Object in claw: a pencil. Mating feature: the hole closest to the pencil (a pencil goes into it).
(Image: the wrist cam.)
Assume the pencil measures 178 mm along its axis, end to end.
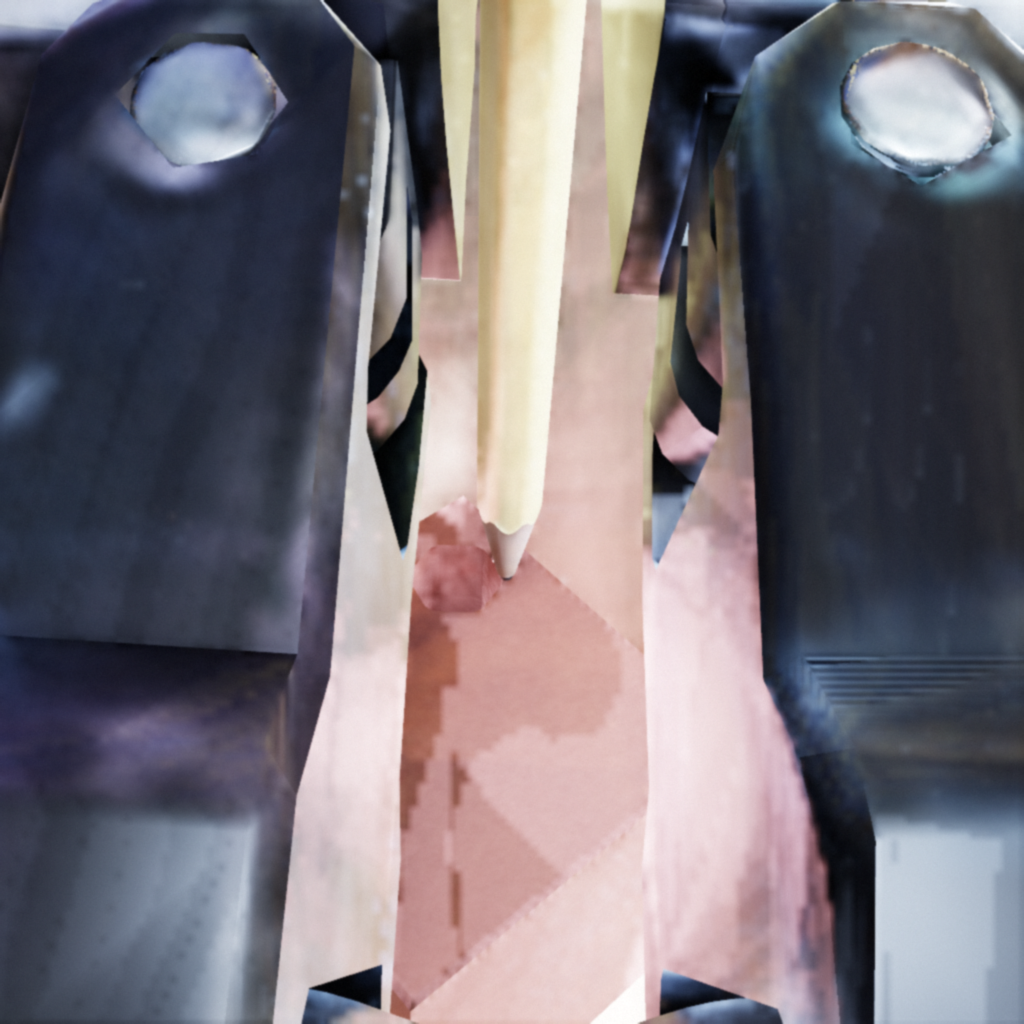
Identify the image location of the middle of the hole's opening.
(455, 577)
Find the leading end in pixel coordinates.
(505, 576)
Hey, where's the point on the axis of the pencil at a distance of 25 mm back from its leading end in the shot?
(511, 459)
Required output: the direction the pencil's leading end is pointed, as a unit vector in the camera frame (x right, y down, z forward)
[-0.03, 0.56, 0.83]
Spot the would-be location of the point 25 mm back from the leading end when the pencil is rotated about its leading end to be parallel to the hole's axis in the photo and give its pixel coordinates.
(515, 431)
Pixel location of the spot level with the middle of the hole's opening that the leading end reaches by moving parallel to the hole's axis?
(505, 581)
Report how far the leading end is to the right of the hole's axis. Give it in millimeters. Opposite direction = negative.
+6
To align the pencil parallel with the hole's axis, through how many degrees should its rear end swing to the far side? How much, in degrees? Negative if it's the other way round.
+9
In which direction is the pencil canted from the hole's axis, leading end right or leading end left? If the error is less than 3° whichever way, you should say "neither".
neither
